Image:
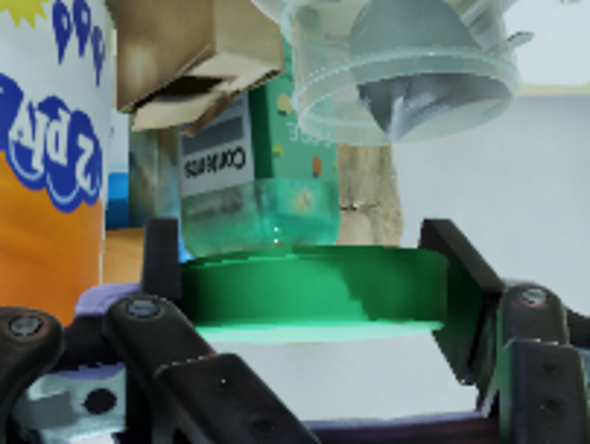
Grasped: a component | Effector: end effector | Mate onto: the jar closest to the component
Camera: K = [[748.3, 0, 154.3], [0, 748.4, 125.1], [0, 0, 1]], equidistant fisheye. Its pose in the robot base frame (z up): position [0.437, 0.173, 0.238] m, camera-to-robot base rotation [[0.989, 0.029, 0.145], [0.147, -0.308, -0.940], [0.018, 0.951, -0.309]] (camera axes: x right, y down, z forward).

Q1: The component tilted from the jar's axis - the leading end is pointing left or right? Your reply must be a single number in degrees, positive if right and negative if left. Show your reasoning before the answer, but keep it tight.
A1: Leading end at (308, 270)
10 mm back along its center line: (309, 317)
If it were straight, that would be at (311, 317)
The difference has a component of 1.2 px left
At about 4.7 px/mm, that's 1.2 / 4.7 = 0.3 mm
Its back end leans asin(0.3 / 10) = 2° that way, so its leading end points right
Answer: 2
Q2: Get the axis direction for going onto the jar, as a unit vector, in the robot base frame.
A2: [0.00, 0.00, -1.00]
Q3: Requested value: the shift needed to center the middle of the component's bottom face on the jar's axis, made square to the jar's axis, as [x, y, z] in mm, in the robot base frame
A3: [25.2, 5.6, 0.0]
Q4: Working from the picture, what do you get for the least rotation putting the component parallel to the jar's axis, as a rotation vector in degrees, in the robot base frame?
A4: [1, 2, 0]
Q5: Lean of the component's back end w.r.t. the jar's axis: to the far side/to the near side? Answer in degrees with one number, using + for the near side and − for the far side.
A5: 2
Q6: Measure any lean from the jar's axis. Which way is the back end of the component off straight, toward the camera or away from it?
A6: Toward the camera, by 2°.
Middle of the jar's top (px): (408, 113)
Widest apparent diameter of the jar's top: 221 px
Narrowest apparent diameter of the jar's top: 69 px
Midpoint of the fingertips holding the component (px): (298, 246)
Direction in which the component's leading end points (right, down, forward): [0.02, -0.94, 0.34]
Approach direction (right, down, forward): [-0.02, -0.95, 0.31]
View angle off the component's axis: 82°
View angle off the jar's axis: 72°
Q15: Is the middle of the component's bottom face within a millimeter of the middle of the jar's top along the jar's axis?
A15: No
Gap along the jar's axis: 34.4 mm
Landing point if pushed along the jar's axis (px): (298, 117)
